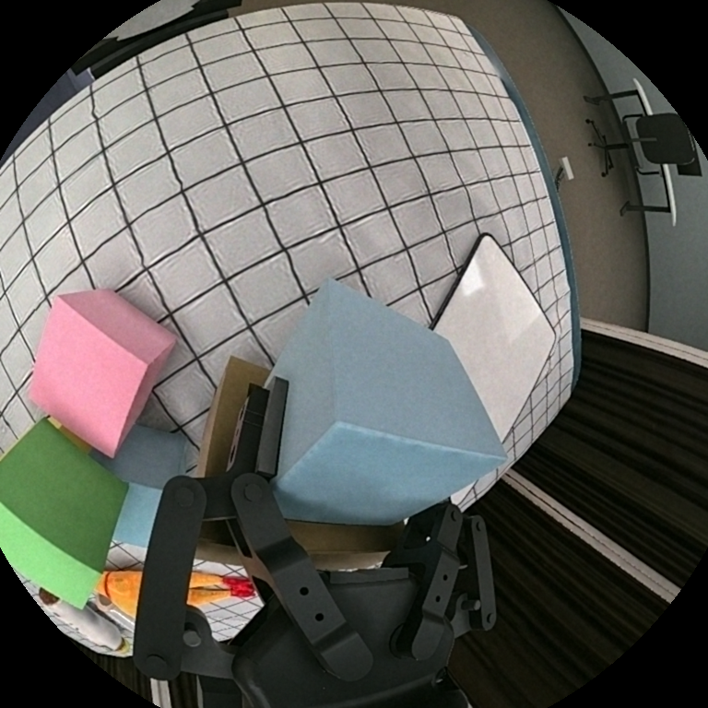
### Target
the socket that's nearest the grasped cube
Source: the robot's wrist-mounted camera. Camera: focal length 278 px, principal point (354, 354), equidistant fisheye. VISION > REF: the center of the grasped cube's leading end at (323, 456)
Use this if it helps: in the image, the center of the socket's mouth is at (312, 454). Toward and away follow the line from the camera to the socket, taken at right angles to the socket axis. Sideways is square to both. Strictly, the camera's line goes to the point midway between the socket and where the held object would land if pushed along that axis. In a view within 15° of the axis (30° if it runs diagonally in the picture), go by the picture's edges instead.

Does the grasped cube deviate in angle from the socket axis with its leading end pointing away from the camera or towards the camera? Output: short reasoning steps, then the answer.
Leading end at (323, 456)
50 mm back along its center line: (382, 398)
If it were straight, that would be at (384, 391)
The difference has a component of 5.6 px towards the camera
At about 1.18 px/mm, that's 5.6 / 1.18 = 4.7 mm
Its rear end leans asin(4.7 / 50) = 5° that way, so its leading end points away from the camera
Final answer: Away
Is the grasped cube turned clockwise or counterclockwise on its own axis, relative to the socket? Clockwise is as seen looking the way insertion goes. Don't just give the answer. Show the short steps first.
Across its leading end, its midline runs from (255, 439) to (380, 467)
Matched to the socket, that would run from (255, 441) to (379, 465)
So it's rolled about 2° clockwise
Final answer: Clockwise
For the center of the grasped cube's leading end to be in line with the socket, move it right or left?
Left
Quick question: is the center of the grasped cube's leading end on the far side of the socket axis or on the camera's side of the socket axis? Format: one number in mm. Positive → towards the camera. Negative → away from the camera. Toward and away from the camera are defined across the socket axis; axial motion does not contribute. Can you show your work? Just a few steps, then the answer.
Leading end at (323, 456), socket at (312, 454)
Gap along the axis ≈ 5.5 mm
Pushed straight in, it lands at (318, 461)
Its miss has a component of 1.5 px towards the camera
Scale that way ≈ 1.39 px/mm
Offset = 1.5 / 1.39 = 1.1 mm
Final answer: 1.1
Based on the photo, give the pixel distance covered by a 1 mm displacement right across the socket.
1.9
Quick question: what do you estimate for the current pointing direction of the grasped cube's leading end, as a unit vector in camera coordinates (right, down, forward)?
[-0.52, 0.68, 0.51]
